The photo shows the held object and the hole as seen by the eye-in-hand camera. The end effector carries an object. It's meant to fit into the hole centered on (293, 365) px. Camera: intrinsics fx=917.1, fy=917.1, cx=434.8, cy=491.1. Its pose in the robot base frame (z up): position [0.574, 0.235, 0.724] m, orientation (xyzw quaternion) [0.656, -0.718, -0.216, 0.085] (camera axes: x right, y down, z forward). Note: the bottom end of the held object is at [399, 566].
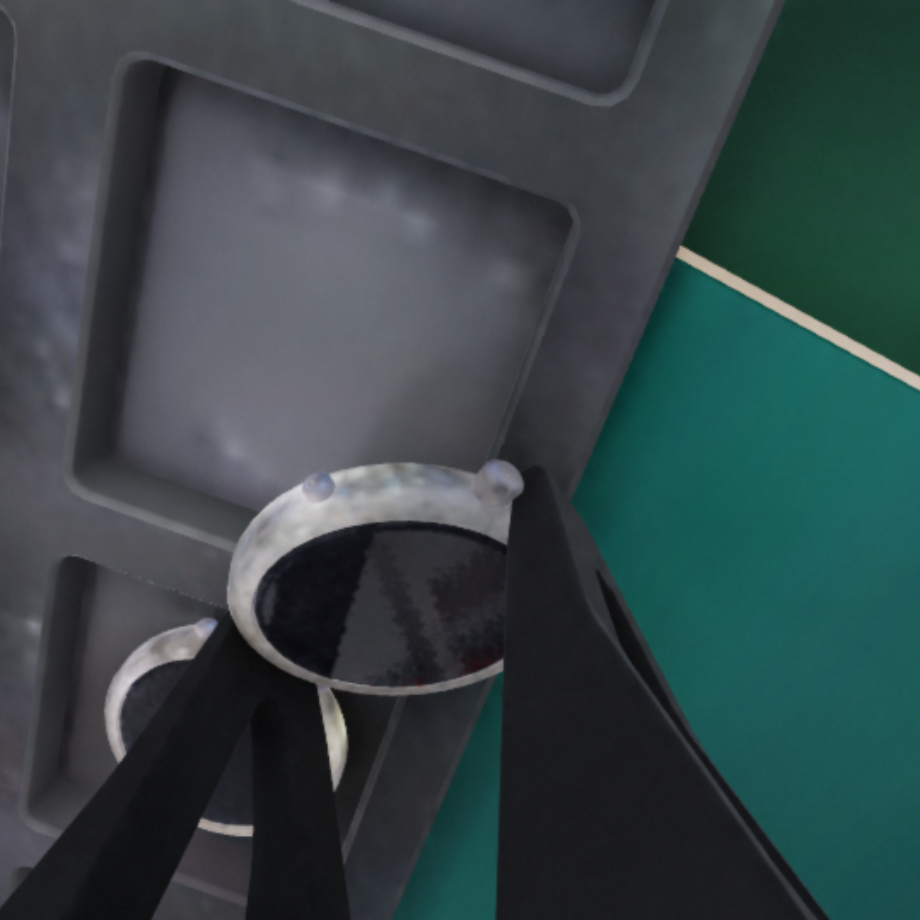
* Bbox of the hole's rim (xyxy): [61, 44, 587, 621]
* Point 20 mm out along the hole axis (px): [243, 415]
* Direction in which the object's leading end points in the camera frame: [-0.05, -0.74, 0.67]
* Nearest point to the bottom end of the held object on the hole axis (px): [269, 388]
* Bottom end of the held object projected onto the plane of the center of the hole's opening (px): [412, 533]
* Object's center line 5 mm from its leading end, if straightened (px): [391, 585]
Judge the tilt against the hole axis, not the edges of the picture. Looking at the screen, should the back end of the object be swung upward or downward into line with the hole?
upward
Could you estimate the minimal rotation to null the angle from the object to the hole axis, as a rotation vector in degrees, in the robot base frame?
[-9, 24, 0]
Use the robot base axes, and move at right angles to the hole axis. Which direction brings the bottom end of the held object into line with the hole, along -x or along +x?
+x
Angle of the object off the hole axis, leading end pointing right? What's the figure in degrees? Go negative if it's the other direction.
-11
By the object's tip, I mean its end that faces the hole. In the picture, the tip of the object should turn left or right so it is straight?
right
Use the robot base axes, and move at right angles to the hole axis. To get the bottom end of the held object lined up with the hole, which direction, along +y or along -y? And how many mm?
13 mm +y
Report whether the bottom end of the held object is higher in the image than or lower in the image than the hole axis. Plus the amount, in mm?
25 mm lower
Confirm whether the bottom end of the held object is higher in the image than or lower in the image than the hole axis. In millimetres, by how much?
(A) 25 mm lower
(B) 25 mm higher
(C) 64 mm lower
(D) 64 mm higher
A
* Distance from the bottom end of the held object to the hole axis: 30 mm
